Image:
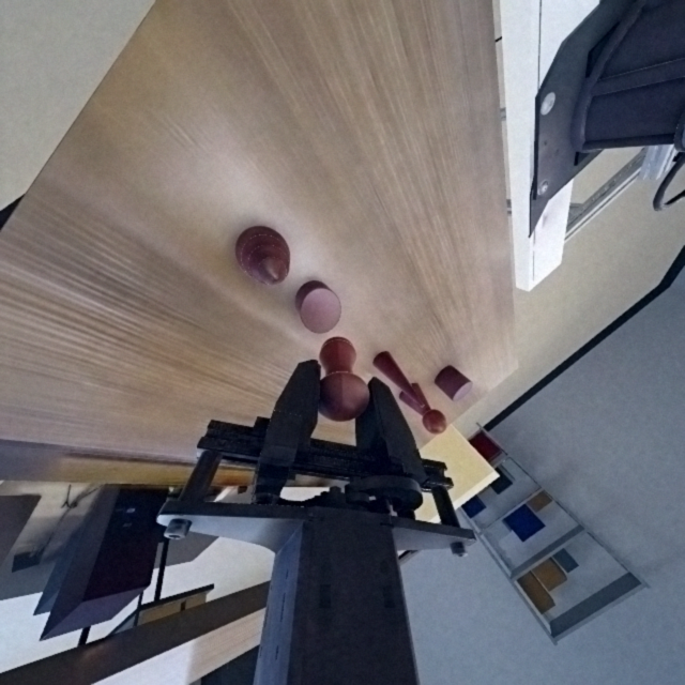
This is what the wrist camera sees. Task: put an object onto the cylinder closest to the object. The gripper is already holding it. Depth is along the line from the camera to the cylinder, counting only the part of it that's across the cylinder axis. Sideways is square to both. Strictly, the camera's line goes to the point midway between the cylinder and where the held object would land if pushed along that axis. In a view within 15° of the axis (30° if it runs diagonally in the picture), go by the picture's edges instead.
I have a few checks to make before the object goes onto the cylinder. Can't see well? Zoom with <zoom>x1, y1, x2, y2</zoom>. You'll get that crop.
<zoom>270, 270, 450, 450</zoom>
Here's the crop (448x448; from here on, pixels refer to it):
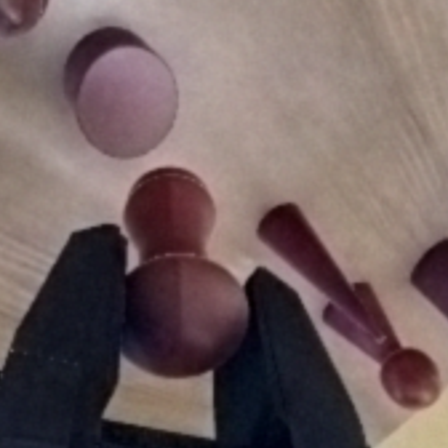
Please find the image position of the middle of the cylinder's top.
[129, 106]
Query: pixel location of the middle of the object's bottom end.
[168, 201]
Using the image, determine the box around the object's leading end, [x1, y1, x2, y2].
[127, 164, 210, 236]
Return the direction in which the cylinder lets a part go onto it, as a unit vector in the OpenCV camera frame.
[-0.40, -0.55, 0.73]
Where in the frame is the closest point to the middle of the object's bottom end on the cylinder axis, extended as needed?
[173, 166]
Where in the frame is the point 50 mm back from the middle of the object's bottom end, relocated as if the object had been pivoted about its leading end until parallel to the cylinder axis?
[259, 337]
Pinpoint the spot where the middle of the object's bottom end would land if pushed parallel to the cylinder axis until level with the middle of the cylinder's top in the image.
[126, 138]
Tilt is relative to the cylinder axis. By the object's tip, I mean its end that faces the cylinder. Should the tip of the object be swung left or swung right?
It should be swung left.
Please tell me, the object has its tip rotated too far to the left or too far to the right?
Too far to the right.
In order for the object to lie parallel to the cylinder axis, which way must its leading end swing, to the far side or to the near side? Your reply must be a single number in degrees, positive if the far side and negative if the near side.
-16
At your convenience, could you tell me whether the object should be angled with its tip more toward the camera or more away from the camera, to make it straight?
Toward
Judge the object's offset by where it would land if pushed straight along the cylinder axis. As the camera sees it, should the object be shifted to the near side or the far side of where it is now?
the near side
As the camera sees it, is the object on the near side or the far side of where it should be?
the far side
